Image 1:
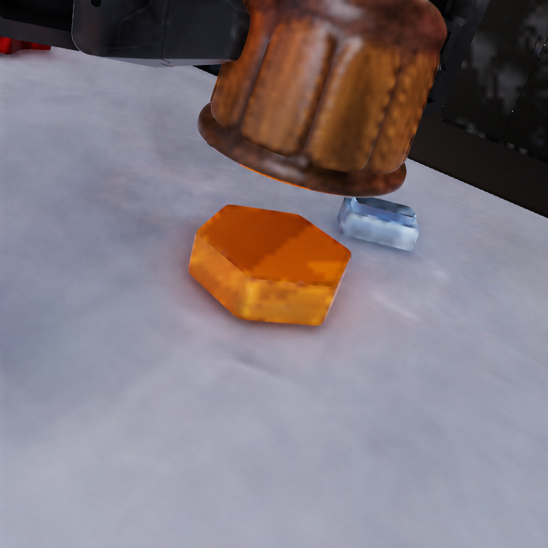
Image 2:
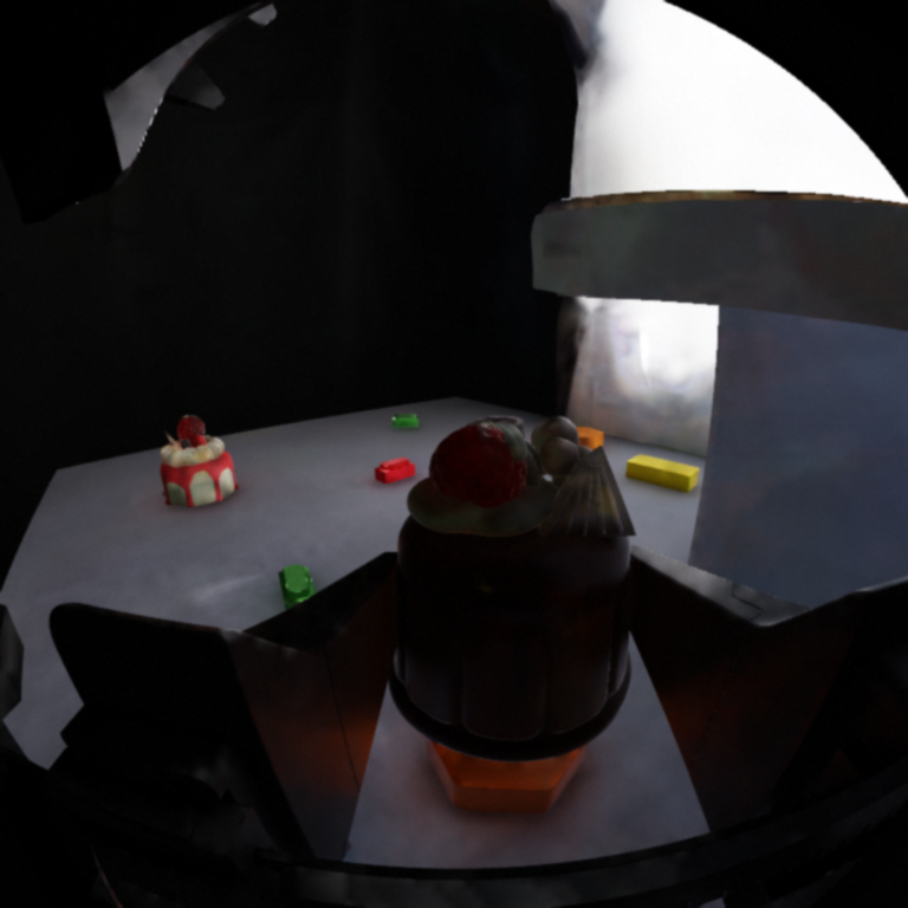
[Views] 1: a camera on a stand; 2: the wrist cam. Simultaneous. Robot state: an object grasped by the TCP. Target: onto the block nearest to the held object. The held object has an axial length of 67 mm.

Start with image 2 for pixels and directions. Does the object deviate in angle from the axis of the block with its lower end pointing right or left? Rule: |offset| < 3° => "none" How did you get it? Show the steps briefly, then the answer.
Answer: Lower end at x=511, y=669
50 mm back along its center line: x=519, y=495
If it were straight, that would be at x=522, y=496
The difference has a component of 2.8 px left
At about 4.66 px/mm, that's 2.8 / 4.66 = 0.6 mm
Its rear end leans asin(0.6 / 50) = 1° that way, so its lower end points right
Final answer: none
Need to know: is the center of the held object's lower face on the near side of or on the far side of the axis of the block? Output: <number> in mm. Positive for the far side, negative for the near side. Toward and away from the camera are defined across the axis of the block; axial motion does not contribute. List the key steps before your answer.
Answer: Image 2: lower end at x=511, y=669, block at x=507, y=728
Image 1: lower end at x=301, y=151, block at x=277, y=241
Let g be the gap along the axis, d the offset away from image 2's camera, and s the offset to the right in image 2
s ≈ -0.4 mm
In image 2 it looks 15.9 mm out along the axis: 0.64 g + 0.77 d = 15.9
In image 1 it looks 27.7 mm out along the axis: 0.89 g - 0.43 d - 0.14 s = 27.7
Solving: g = 29.3 mm, d = -3.7 mm
Final answer: -3.7
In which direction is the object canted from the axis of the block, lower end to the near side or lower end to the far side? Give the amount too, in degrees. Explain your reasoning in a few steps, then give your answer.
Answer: If it were straight, the object would be seen about 47° from end-on
It's seen about 47° from end-on
Its rear end leans 47 - 47 = 0°
Final answer: 0°
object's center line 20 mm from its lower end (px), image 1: x=322, y=84
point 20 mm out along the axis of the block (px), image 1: x=294, y=184
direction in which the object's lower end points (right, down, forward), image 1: [-0.26, 0.82, 0.50]
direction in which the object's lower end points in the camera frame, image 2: [0.02, 0.96, 0.28]
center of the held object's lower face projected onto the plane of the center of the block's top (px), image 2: x=505, y=736
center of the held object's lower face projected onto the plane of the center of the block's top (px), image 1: x=276, y=236
